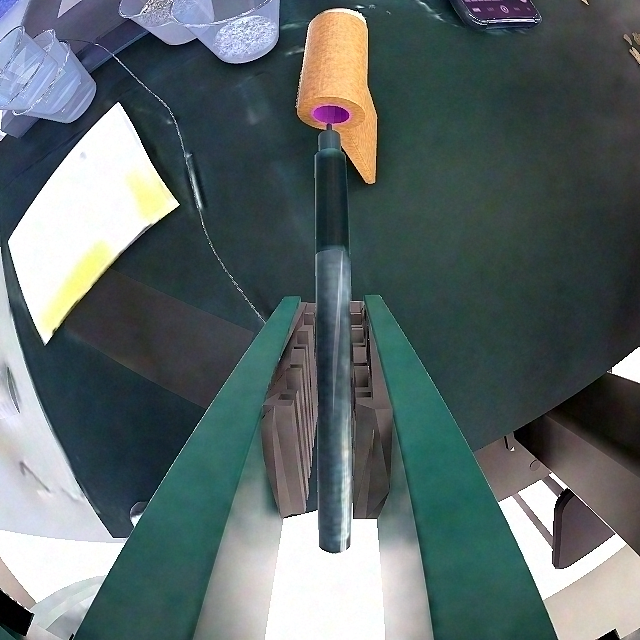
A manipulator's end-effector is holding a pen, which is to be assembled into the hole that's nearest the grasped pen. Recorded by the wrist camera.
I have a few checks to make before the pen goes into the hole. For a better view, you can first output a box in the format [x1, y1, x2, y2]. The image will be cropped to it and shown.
[260, 50, 410, 200]
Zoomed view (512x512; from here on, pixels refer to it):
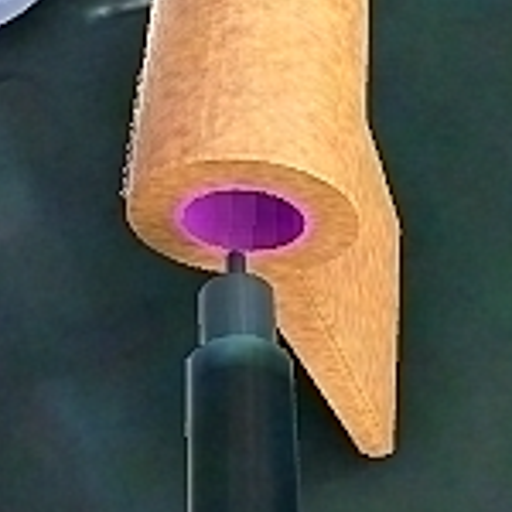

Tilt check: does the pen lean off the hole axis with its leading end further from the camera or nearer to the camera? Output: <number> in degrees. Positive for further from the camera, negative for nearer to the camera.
12

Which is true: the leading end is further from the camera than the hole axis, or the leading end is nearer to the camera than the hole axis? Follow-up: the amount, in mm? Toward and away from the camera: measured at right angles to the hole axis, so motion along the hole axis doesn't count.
0 mm

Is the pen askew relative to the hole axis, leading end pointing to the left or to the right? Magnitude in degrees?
Left, 5°

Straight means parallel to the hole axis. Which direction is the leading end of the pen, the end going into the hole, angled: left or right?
left
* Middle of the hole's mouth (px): (243, 221)
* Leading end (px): (235, 252)
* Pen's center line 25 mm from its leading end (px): (242, 472)
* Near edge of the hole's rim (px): (246, 189)
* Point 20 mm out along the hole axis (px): (229, 407)
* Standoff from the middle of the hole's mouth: 4 mm
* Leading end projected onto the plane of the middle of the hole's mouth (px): (238, 221)
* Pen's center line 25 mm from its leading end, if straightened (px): (216, 496)
